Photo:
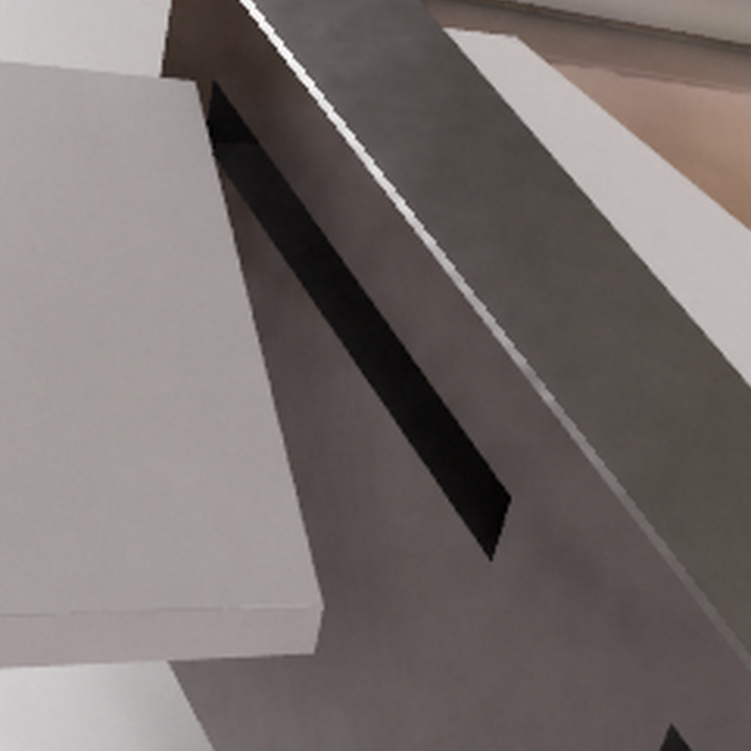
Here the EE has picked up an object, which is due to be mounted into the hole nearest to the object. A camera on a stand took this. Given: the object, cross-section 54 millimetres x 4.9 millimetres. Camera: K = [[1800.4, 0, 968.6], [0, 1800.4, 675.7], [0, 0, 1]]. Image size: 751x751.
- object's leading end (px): [249, 339]
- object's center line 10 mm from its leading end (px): [93, 334]
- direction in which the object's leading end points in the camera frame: [0.85, -0.06, 0.52]
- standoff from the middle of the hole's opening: 7.6 mm
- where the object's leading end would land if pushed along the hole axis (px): [352, 339]
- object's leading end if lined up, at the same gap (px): [236, 297]
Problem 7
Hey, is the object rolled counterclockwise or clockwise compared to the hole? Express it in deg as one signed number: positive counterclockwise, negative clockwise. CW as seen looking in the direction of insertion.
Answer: -8
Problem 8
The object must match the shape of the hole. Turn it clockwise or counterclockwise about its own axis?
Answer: counterclockwise
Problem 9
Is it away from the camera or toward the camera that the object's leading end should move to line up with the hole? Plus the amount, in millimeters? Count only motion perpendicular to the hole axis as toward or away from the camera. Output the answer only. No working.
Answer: 1.7 mm away
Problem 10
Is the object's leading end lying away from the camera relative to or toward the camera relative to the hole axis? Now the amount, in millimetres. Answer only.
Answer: 1.7 mm toward
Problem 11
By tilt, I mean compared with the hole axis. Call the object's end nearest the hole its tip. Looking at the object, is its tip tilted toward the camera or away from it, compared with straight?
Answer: toward
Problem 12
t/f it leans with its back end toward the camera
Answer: false
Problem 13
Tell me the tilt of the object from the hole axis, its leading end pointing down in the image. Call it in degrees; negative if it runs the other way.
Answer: 2
